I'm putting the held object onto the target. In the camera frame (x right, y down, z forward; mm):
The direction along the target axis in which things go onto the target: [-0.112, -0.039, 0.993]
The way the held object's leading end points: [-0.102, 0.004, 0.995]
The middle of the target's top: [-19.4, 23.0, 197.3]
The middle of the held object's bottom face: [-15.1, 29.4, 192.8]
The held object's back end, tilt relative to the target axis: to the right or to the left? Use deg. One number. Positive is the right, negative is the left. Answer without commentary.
-1
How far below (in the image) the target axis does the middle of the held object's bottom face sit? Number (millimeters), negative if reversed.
6.3
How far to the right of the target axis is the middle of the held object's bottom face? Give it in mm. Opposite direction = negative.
3.7
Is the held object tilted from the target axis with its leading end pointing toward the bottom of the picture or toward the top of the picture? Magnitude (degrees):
2° down
